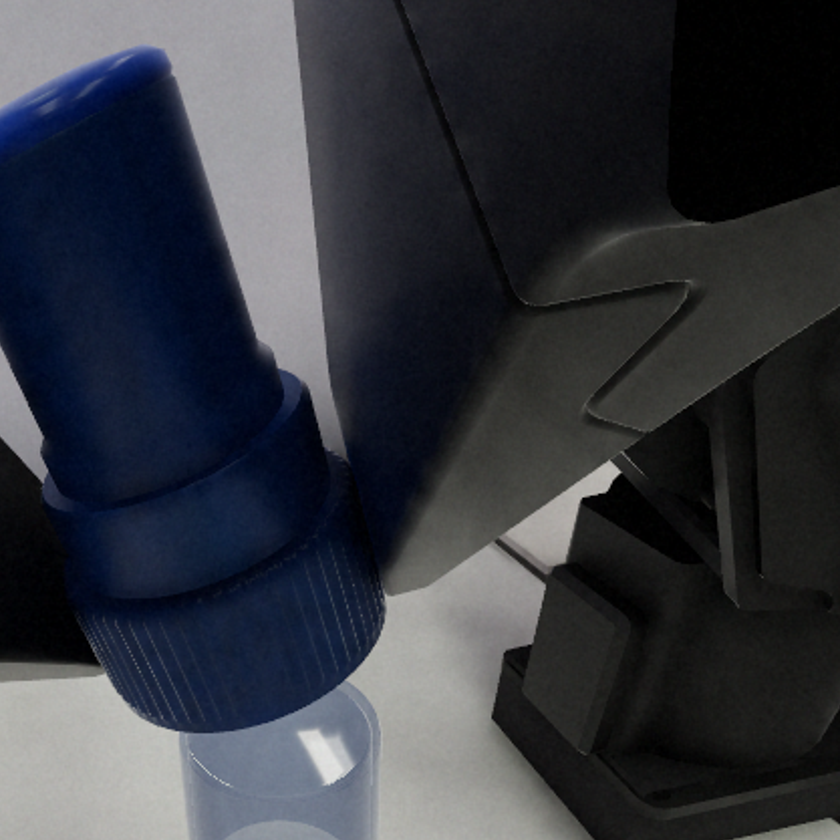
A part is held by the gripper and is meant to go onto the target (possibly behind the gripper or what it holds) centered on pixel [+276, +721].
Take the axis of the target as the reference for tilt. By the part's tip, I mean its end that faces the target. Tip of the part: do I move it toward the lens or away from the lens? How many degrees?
Toward the lens, 2°
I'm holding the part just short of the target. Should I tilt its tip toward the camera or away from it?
Toward the camera.
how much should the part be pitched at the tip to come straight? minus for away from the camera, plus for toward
+2°
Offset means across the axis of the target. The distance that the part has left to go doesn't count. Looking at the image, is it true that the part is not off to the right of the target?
Yes
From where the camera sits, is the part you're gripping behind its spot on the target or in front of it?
Behind
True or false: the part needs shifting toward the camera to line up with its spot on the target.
True
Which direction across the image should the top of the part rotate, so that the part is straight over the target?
Right
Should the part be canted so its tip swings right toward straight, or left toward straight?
Left
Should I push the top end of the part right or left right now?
Right
